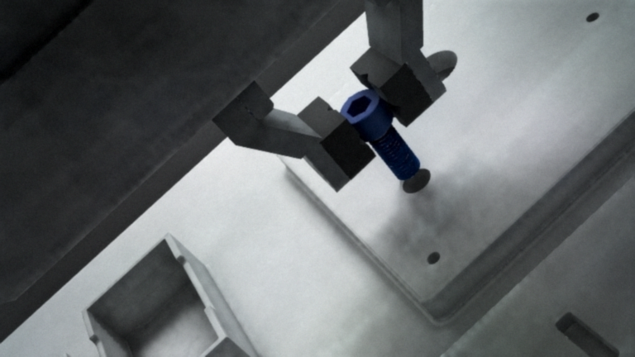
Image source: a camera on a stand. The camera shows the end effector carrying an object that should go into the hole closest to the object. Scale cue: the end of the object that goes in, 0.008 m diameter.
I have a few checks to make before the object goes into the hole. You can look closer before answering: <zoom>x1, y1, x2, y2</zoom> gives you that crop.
<zoom>330, 90, 450, 210</zoom>
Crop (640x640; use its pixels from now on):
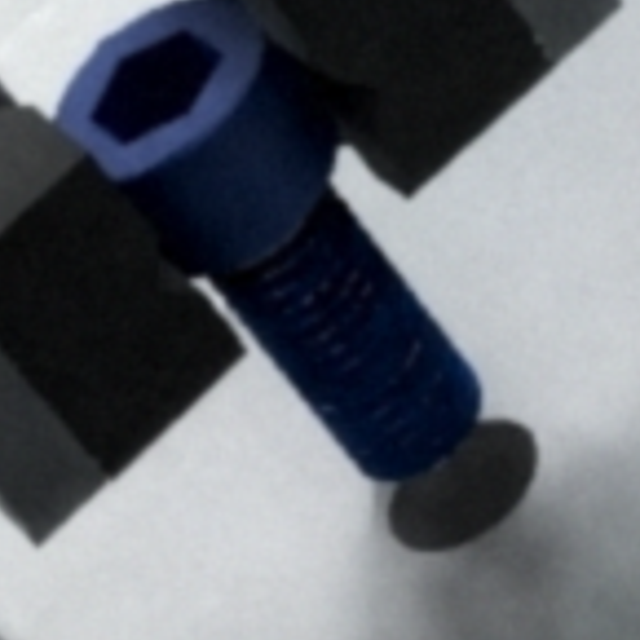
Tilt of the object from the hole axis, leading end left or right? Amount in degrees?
0°
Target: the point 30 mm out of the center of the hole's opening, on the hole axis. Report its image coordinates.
x=164, y=103
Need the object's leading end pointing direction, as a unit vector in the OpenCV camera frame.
[0.53, 0.60, 0.60]
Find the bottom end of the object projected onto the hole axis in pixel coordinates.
x=441, y=457
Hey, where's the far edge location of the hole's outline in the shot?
x=431, y=445
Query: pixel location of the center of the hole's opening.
x=462, y=484
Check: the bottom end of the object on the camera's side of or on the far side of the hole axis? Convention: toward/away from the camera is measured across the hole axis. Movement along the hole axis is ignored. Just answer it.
far side
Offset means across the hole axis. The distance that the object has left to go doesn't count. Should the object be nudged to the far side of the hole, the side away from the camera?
No
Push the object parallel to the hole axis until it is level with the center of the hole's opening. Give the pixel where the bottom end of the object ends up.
x=441, y=452
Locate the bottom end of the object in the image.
x=420, y=425
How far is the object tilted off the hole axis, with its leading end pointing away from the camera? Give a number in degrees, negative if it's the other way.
4
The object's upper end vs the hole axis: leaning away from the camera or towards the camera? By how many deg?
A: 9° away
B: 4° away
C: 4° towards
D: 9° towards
C
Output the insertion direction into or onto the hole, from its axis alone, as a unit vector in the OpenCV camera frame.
[0.56, 0.63, 0.54]
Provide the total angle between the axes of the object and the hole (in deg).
4
